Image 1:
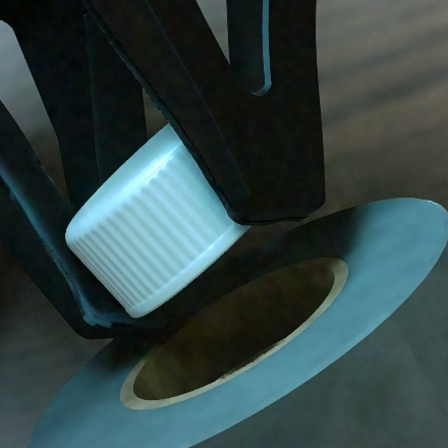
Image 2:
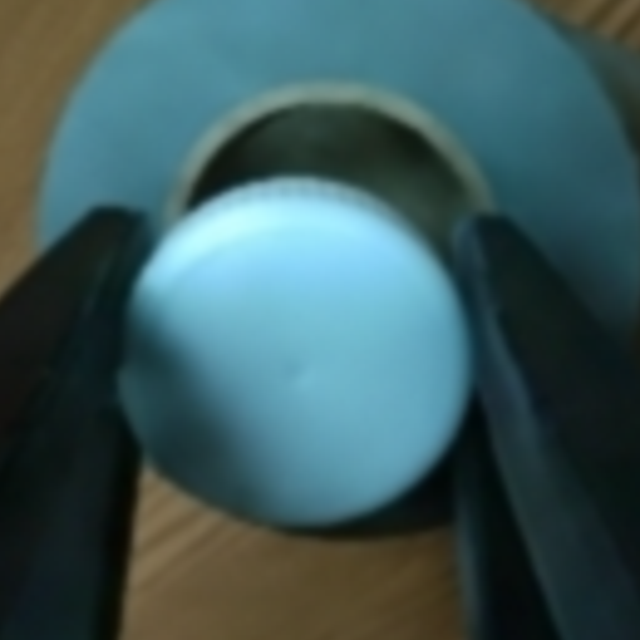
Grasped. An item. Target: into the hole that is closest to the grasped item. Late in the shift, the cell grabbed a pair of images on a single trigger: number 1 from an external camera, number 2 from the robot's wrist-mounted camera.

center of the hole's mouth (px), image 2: (326, 250)
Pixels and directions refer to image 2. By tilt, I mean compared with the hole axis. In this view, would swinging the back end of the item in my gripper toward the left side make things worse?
No
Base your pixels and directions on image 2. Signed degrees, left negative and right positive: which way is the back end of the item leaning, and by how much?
+14°
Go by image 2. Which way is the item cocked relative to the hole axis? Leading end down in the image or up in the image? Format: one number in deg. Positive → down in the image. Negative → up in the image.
1
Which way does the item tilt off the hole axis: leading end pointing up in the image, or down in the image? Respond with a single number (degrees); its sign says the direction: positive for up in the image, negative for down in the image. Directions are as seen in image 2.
-1
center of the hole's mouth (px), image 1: (233, 331)
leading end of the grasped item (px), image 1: (214, 241)
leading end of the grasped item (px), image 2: (295, 334)
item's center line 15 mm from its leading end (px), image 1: (139, 162)
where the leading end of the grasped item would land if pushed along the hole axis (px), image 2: (321, 312)
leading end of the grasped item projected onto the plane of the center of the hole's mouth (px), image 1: (253, 306)
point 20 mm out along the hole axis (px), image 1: (158, 210)
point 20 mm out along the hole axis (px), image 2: (275, 283)
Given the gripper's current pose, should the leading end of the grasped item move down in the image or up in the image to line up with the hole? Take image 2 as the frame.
up
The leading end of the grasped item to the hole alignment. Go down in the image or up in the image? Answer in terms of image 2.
up
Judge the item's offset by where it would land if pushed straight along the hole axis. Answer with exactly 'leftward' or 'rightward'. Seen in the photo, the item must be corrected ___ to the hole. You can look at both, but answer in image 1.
leftward
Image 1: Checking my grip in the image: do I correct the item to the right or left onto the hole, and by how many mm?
Left, 4.2 mm
